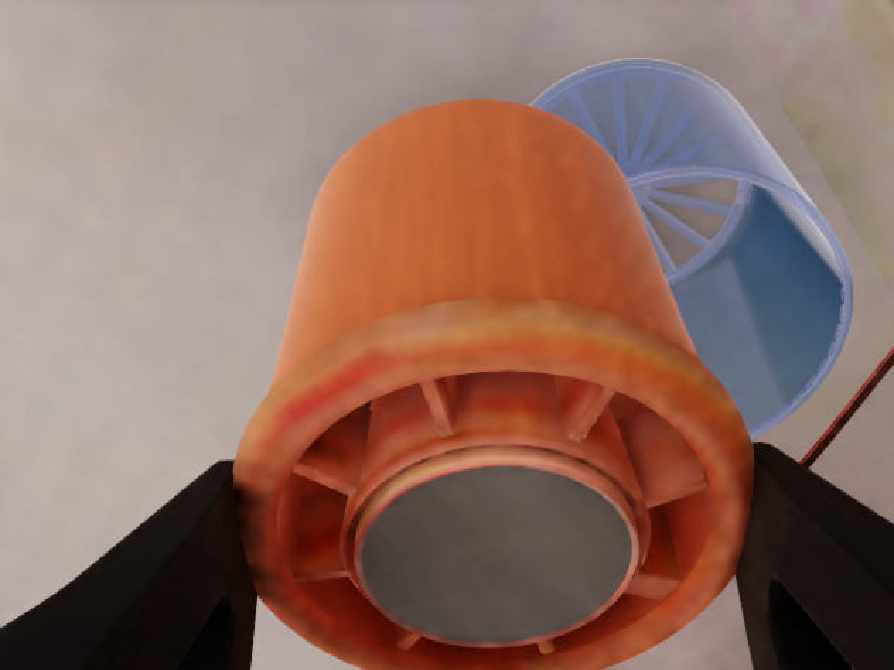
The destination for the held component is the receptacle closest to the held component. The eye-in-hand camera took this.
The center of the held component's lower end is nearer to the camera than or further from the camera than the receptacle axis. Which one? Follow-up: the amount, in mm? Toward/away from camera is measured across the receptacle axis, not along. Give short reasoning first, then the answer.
Leading end at (473,250), receptacle at (675,328)
Gap along the axis ≈ 2.9 mm
Pushed straight in, it lands at (473,241)
Its miss has a component of 130.5 px nearer to the camera
Scale that way ≈ 5.48 px/mm
Offset = 130.5 / 5.48 = 23.8 mm
Final answer: 23.8 mm nearer

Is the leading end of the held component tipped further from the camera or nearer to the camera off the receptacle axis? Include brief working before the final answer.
Leading end at (473,250)
50 mm back along its center line: (492,499)
If it were straight, that would be at (488,467)
The difference has a component of 33.5 px further from the camera
At about 6.96 px/mm, that's 33.5 / 6.96 = 4.8 mm
Its tail end leans asin(4.8 / 50) = 6° that way, so its leading end points nearer to the camera
Final answer: Nearer

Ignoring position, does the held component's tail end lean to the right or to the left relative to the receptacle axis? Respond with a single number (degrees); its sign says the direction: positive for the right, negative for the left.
-1
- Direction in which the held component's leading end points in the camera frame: [-0.03, -0.62, 0.78]
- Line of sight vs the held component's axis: 34 degrees
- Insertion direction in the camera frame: [-0.02, -0.55, 0.84]
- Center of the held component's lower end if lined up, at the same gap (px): (679,338)
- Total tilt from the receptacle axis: 6 degrees
